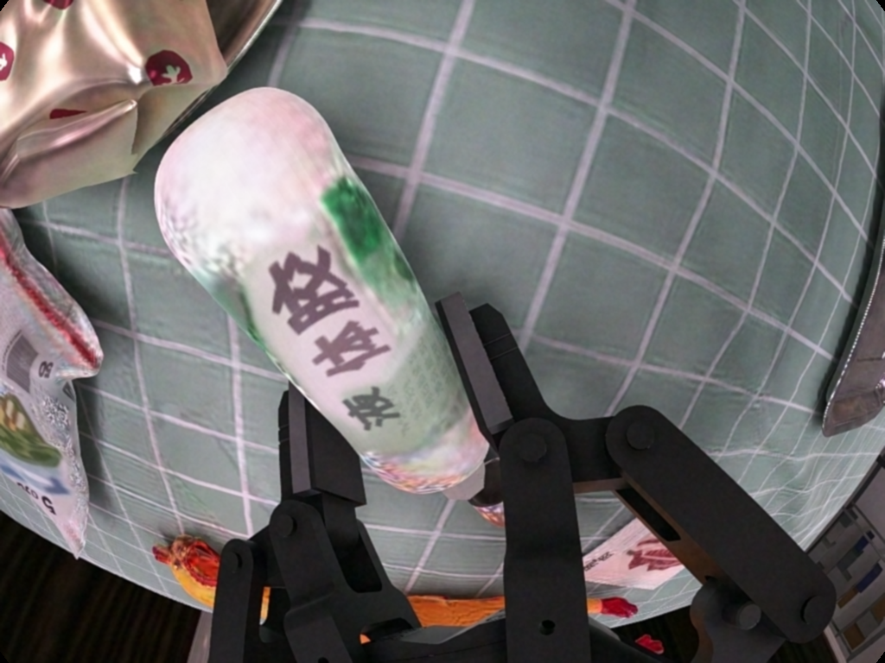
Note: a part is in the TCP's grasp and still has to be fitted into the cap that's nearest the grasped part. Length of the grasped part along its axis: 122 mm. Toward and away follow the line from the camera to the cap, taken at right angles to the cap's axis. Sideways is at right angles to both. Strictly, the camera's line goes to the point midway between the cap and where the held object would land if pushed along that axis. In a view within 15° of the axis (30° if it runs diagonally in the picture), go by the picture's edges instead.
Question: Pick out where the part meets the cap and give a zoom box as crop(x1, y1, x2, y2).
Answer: crop(330, 320, 610, 600)
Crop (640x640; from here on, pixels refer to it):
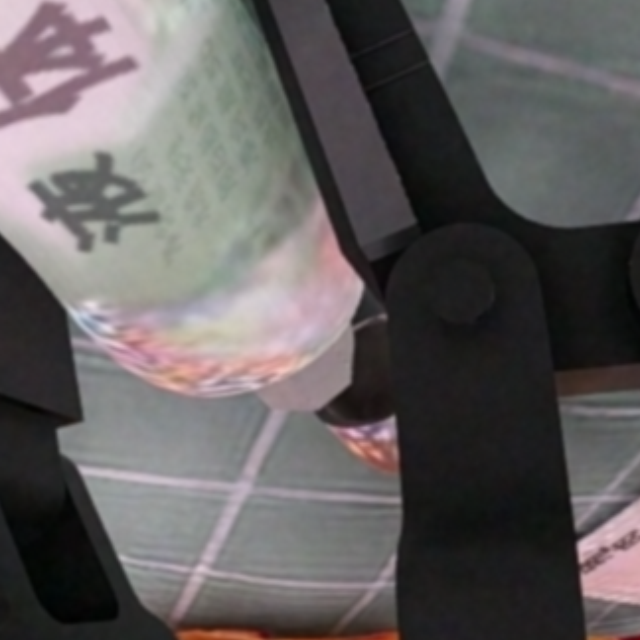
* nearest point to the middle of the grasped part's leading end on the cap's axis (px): [340, 321]
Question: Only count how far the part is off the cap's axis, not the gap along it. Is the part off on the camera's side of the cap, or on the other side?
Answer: the camera's side
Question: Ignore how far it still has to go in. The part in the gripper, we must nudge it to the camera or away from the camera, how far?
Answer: Away from the camera, 2 mm.
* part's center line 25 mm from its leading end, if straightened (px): [225, 246]
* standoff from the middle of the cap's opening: 13 mm
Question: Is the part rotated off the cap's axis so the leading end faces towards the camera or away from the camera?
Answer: away
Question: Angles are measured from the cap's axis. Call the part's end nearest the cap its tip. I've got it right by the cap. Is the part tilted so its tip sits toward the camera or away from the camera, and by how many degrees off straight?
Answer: Tip away from the camera, 9°
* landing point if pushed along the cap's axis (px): [340, 403]
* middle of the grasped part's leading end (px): [305, 357]
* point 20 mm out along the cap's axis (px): [321, 294]
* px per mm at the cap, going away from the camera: 4.7
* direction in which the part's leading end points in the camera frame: [0.41, 0.72, 0.56]
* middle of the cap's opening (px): [372, 370]
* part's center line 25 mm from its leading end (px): [231, 268]
